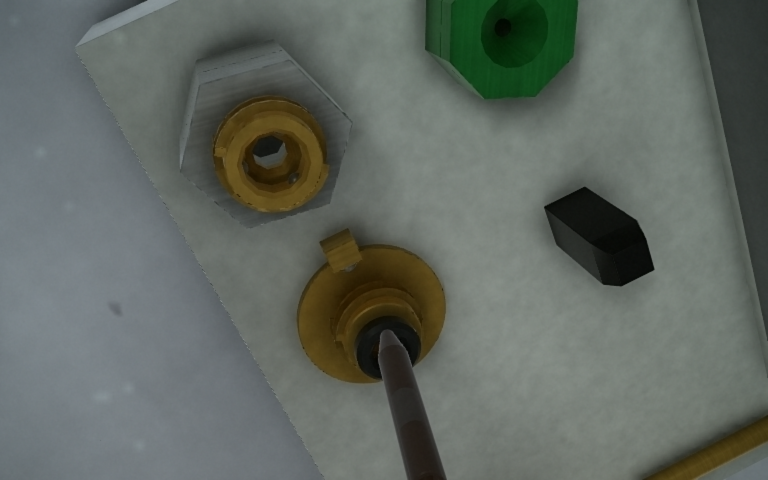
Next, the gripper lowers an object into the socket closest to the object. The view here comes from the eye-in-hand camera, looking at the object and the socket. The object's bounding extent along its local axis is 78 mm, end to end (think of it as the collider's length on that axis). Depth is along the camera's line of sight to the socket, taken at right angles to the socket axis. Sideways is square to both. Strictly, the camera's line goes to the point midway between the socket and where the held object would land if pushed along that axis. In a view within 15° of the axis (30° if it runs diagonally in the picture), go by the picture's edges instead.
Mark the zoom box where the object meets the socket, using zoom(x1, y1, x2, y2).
zoom(320, 260, 470, 410)
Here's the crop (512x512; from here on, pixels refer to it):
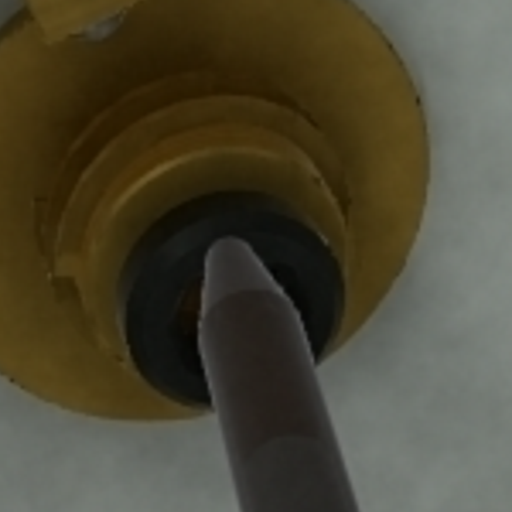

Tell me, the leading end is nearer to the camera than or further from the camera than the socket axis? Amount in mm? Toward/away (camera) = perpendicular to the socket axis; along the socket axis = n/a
nearer, 7.1 mm

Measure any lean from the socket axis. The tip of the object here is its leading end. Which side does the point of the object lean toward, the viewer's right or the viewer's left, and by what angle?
The viewer's right, 6°

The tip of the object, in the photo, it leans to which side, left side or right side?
right
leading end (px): (228, 254)
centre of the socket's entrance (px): (239, 319)
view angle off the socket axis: 33°
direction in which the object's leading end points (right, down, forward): [-0.14, -0.42, 0.90]
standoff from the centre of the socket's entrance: 2.1 mm
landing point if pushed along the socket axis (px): (221, 241)
